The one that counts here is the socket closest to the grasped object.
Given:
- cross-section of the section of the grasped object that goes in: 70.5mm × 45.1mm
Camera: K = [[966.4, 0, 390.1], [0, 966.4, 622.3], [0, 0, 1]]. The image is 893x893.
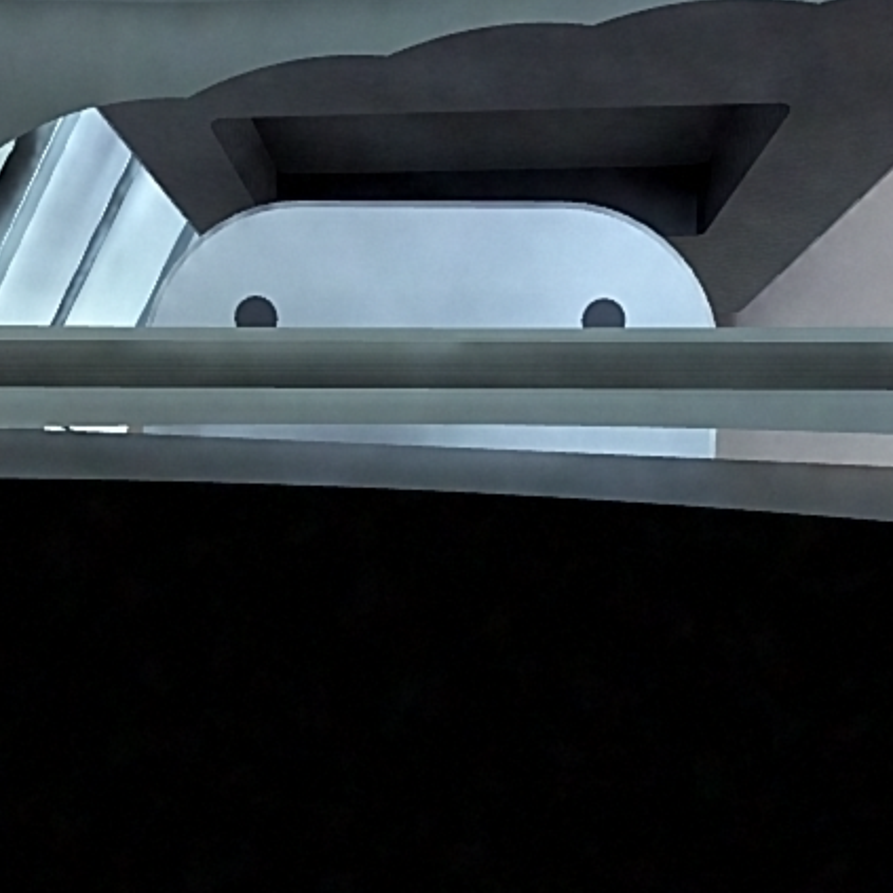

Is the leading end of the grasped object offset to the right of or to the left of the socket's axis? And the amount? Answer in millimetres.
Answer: 9 mm left

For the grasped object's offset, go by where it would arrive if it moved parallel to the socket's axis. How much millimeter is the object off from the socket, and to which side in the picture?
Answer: 9 mm to the left

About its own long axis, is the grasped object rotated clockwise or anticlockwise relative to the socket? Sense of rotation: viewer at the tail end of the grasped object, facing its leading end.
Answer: clockwise

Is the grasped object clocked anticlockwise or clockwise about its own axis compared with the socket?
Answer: clockwise

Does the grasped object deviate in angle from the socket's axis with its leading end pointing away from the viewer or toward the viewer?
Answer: toward
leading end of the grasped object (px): [429, 242]
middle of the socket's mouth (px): [489, 185]
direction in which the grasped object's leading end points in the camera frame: [0.01, -0.99, -0.13]
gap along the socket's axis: 8 mm
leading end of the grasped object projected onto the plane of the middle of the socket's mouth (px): [430, 187]
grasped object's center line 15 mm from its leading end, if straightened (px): [428, 345]
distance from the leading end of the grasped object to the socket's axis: 9 mm
